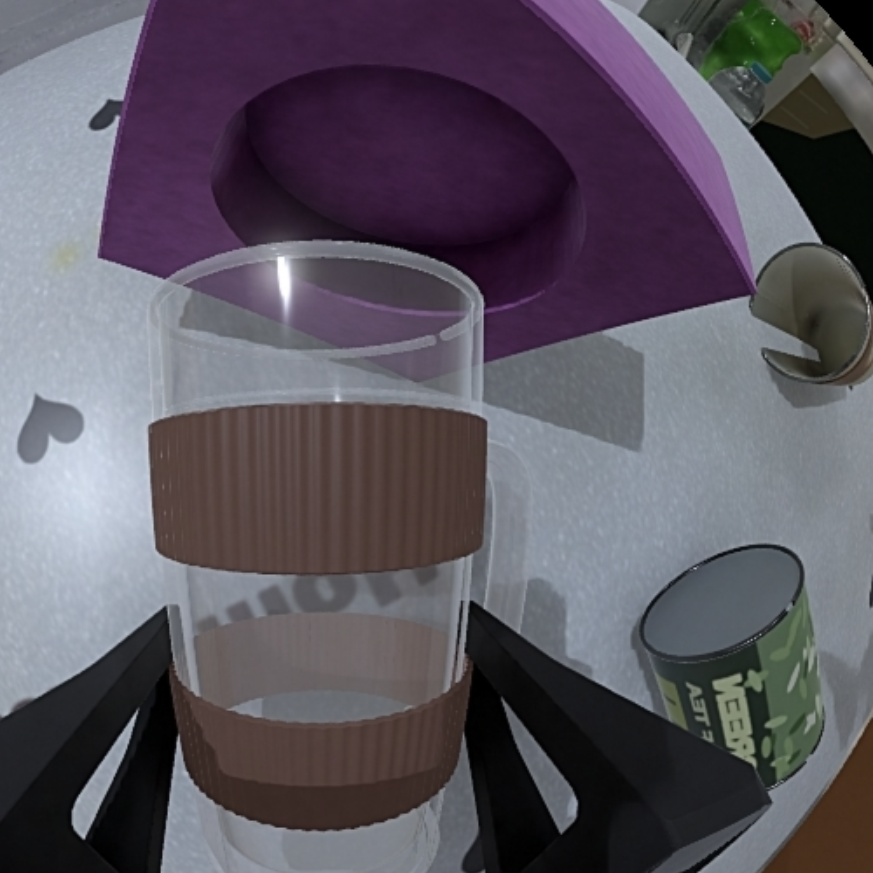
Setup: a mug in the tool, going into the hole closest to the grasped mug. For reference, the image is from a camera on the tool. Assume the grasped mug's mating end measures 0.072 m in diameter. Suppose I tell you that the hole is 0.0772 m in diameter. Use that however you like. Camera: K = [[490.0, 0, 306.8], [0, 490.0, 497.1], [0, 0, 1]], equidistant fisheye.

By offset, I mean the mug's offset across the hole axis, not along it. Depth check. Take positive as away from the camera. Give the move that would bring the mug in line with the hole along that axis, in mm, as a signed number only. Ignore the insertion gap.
-15.7

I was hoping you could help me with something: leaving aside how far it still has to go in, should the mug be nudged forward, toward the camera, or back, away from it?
forward

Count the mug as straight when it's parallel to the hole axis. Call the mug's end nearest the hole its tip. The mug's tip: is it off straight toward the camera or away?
Toward, by 9°.

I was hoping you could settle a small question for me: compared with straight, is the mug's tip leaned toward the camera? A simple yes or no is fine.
Yes

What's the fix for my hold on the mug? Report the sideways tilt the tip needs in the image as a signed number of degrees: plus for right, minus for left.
14°

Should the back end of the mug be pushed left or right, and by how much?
Left, 14°

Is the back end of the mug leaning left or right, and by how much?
Right, 14°

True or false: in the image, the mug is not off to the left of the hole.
False
